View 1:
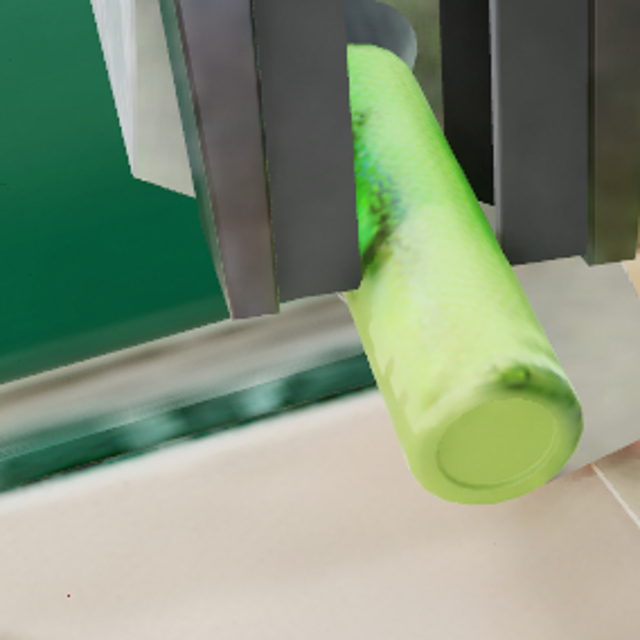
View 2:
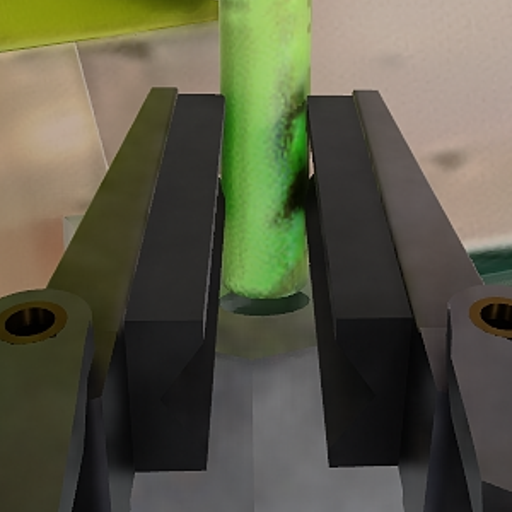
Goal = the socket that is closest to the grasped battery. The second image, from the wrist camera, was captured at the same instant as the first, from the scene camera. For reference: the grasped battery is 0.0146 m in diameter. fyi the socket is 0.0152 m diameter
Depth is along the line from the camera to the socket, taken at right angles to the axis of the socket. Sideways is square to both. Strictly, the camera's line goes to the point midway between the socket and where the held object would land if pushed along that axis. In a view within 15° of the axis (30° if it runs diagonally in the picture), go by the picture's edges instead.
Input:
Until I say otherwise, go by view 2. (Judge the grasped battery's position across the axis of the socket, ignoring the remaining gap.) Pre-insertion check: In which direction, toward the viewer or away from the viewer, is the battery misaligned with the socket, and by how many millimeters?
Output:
Away from the viewer, 4.1 mm
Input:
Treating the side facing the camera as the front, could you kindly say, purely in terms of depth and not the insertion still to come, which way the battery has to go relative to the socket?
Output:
Toward the front
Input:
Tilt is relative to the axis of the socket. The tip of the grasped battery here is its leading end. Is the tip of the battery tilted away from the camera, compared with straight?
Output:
Yes
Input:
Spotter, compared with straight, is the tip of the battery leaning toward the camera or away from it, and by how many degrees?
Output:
Away from the camera, 4°
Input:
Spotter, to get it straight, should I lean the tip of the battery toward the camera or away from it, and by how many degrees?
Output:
Toward the camera, 4°
